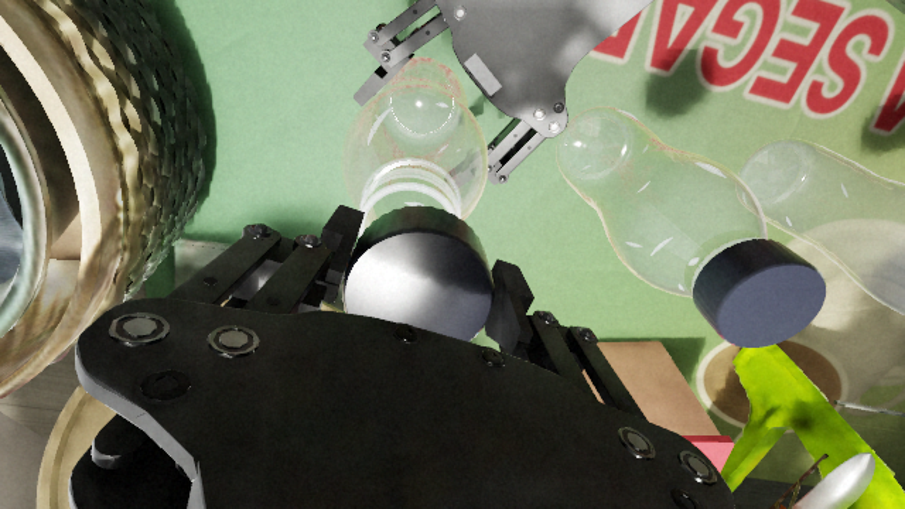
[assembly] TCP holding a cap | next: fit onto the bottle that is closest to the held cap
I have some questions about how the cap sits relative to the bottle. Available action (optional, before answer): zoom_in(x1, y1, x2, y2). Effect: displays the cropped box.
zoom_in(330, 170, 540, 380)
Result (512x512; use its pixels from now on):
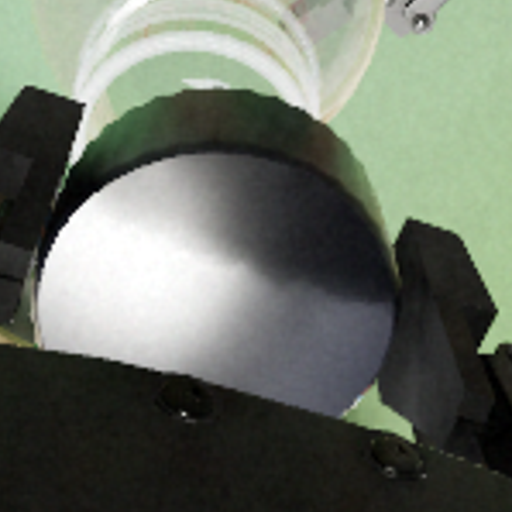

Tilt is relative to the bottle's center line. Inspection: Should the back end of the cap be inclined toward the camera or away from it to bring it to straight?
The back end should be inclined 5° away from the camera.

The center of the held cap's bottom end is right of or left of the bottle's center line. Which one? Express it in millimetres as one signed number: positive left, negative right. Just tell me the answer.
-4

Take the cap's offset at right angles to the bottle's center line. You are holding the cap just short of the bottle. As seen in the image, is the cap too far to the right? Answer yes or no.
Yes

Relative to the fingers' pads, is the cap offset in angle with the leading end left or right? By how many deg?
0°

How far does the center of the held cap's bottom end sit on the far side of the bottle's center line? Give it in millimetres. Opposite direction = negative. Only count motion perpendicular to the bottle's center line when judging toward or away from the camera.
+4
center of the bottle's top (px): [193, 152]
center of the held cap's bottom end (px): [219, 243]
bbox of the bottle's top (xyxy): [67, 35, 317, 257]
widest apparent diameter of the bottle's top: 251 px
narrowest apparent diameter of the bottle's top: 219 px
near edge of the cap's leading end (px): [232, 86]
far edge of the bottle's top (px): [186, 258]
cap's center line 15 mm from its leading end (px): [218, 304]
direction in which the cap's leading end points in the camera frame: [-0.06, -0.42, 0.91]
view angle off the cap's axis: 27°
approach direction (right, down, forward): [-0.04, -0.50, 0.87]
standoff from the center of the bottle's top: 17 mm
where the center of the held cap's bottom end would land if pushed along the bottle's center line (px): [222, 178]
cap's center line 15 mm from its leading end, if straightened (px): [216, 315]
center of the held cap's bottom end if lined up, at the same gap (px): [186, 215]
